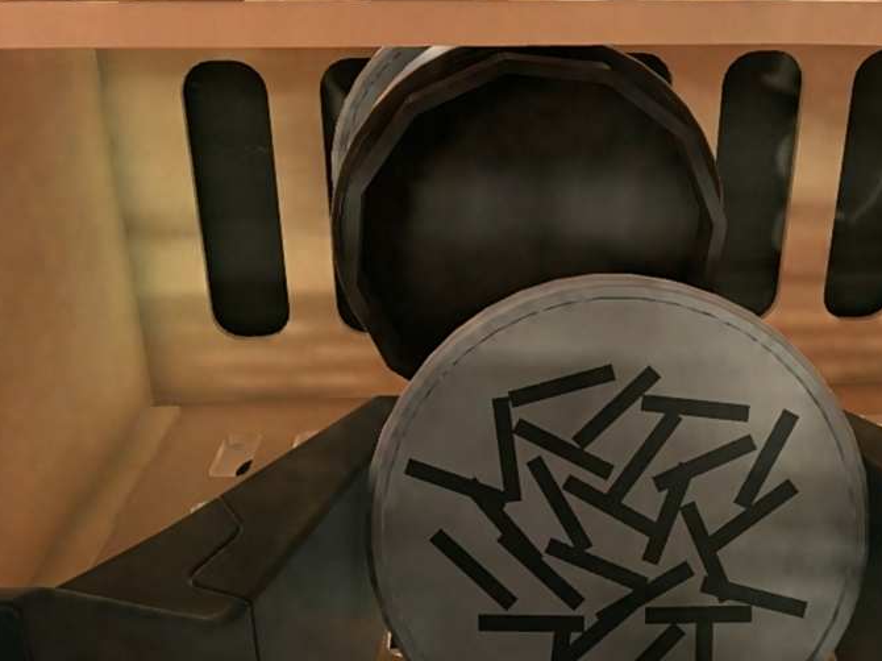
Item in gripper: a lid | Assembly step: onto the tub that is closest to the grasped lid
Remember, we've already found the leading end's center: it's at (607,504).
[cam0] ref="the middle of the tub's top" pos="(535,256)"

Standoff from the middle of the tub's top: 14.2 mm
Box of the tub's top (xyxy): [343, 60, 726, 421]
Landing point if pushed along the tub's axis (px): (587,432)
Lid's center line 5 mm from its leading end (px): (613,519)
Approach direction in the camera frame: [-0.05, -0.36, 0.93]
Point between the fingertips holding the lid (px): (581,434)
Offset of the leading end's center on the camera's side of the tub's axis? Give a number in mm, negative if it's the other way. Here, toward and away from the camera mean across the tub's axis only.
-23.2
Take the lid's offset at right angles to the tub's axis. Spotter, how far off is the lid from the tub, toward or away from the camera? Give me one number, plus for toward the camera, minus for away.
-23.2 mm
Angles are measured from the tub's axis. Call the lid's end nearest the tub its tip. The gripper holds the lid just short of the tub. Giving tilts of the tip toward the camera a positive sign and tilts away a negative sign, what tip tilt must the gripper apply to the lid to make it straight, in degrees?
+19°
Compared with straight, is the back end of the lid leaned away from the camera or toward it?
Toward the camera
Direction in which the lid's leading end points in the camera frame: [0.01, -0.05, 1.00]
